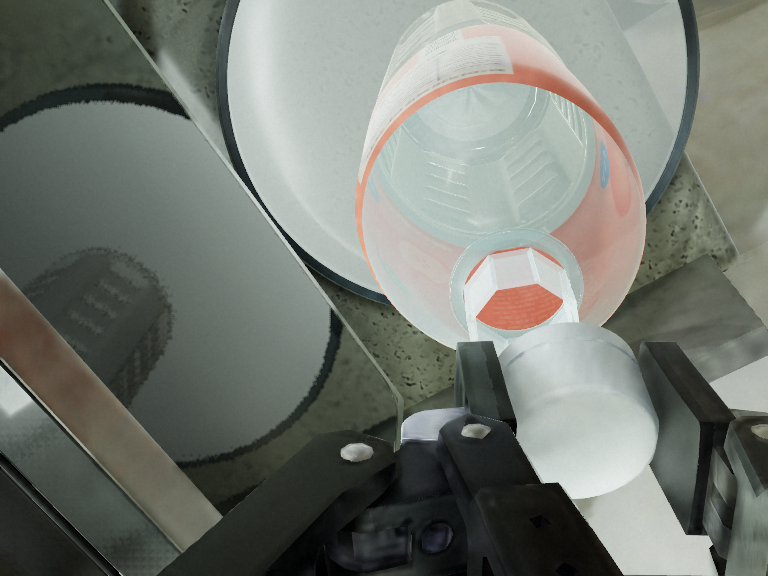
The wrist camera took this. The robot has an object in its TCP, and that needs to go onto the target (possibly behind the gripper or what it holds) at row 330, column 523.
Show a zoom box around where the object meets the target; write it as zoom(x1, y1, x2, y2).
zoom(410, 210, 730, 530)
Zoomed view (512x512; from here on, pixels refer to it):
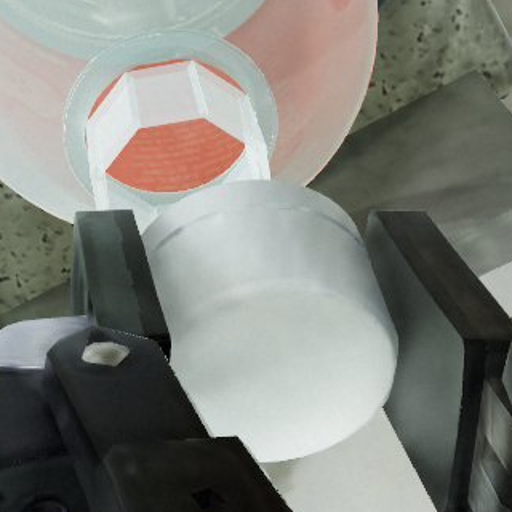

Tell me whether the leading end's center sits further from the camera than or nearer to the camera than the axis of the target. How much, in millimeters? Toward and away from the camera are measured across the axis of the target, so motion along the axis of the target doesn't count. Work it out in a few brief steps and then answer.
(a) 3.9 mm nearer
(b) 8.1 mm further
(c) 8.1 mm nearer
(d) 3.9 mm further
Leading end at (244, 272), target at (181, 192)
Gap along the axis ≈ 10.3 mm
Pushed straight on, it lands at (234, 233)
Its miss has a component of 51.3 px further from the camera
Scale that way ≈ 6.33 px/mm
Offset = 51.3 / 6.33 = 8.1 mm
So: b

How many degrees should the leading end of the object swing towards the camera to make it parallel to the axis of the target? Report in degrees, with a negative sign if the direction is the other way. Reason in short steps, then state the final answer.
Leading end at (244, 272)
20 mm back along its center line: (273, 381)
If it were straight, that would be at (267, 360)
The difference has a component of 23.5 px further from the camera
At about 6.97 px/mm, that's 23.5 / 6.97 = 3.4 mm
Its rear end leans asin(3.4 / 20) = 10° that way, so its leading end points nearer to the camera
So: -10

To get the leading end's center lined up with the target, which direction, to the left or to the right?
left

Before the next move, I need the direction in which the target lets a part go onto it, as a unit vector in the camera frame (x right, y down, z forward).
[0.06, -0.42, 0.91]
